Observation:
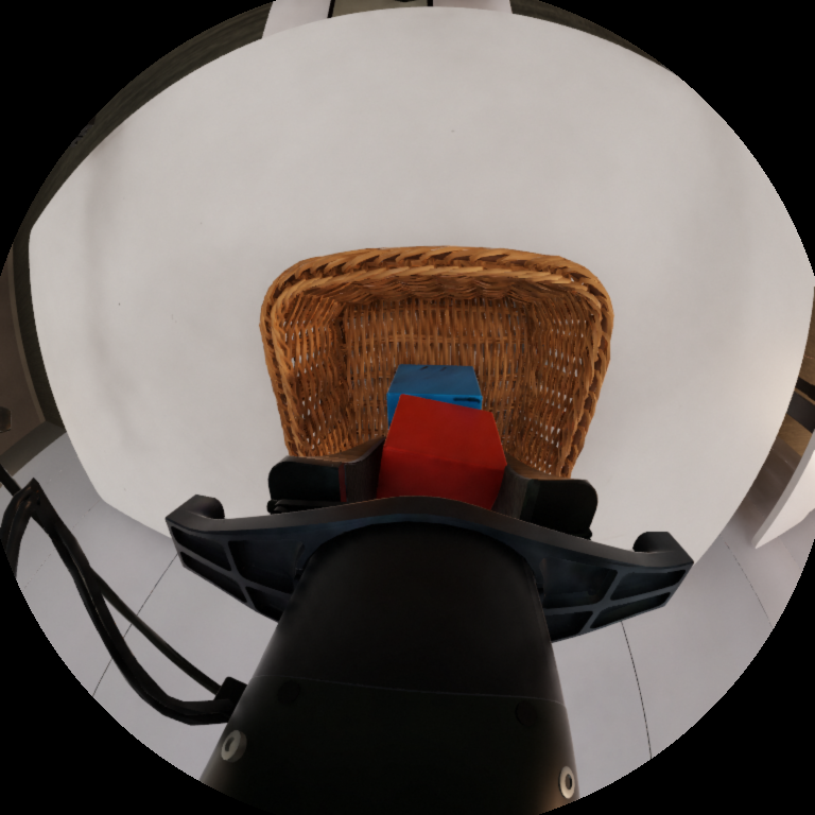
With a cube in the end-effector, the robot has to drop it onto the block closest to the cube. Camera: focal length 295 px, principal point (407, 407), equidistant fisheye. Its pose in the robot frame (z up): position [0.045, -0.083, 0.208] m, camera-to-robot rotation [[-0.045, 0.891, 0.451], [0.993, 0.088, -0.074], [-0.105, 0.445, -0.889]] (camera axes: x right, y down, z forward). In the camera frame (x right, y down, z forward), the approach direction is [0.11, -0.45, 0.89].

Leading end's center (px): (437, 441)
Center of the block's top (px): (433, 436)
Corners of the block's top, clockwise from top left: (385, 393), (483, 396), (474, 473), (390, 469)
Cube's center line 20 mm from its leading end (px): (436, 463)
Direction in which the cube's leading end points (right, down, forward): [0.11, -0.45, 0.89]
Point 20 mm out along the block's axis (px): (432, 457)
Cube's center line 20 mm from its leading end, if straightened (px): (436, 463)
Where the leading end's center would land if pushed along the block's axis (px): (437, 440)
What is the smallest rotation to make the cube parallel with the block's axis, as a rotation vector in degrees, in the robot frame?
[0, 0, 0]
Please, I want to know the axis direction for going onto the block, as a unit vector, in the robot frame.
[0.00, 0.00, -1.00]
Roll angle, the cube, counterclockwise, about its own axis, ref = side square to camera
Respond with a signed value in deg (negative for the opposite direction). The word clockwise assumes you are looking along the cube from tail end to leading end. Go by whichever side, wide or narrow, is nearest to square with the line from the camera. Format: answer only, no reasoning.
-10
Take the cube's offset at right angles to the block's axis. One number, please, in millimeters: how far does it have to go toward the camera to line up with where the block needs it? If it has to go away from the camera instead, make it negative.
+2.4 mm
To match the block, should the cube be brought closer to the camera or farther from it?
Closer
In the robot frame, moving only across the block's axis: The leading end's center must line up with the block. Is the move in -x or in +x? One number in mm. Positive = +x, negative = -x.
-2.3
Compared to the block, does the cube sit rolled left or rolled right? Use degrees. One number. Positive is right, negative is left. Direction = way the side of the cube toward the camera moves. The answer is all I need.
+11
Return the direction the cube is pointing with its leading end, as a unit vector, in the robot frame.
[-0.01, 0.01, -1.00]
